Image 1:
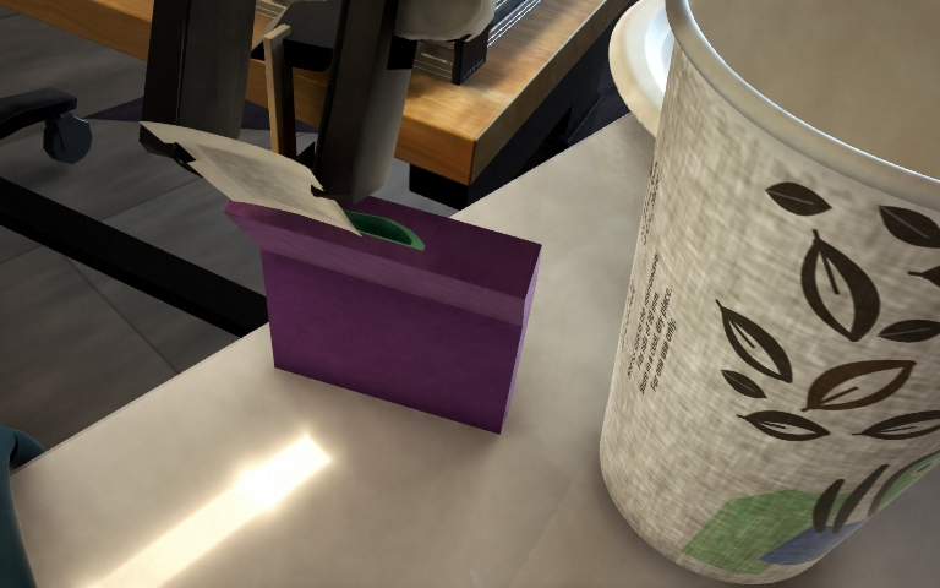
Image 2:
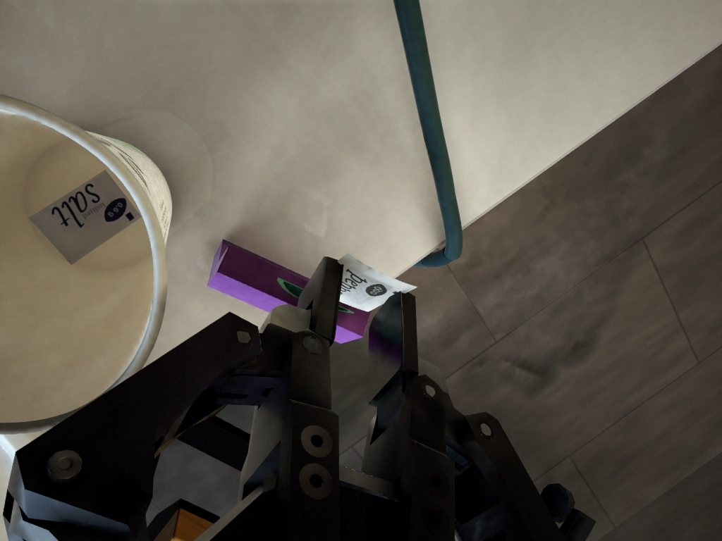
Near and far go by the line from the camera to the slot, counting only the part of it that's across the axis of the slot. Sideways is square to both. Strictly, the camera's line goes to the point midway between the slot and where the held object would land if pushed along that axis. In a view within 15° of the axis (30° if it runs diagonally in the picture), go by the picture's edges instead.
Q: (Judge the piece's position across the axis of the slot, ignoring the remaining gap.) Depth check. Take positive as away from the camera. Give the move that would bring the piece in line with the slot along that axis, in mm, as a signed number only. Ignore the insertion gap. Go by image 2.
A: -7.6
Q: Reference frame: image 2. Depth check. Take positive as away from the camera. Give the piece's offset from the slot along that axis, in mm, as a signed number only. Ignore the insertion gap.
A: +7.6
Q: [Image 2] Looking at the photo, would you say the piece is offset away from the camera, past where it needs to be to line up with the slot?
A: Yes
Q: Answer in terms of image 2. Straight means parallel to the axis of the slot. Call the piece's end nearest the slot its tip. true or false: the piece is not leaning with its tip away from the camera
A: true
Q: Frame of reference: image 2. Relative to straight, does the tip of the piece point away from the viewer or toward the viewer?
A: toward
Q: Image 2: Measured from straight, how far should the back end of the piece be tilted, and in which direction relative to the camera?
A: 3°, toward the camera
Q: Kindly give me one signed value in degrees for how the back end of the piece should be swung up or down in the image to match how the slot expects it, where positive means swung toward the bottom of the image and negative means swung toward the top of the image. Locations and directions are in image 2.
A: +2°
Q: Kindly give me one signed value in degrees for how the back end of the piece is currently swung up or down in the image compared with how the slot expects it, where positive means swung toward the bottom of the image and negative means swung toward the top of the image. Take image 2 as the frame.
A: -2°
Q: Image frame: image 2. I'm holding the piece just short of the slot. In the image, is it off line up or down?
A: down
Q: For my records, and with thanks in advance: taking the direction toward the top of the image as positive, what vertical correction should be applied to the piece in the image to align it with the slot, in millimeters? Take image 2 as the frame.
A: +4.0 mm
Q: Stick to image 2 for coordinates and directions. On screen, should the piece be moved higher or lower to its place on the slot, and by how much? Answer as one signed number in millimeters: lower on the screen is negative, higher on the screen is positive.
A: +4.0 mm
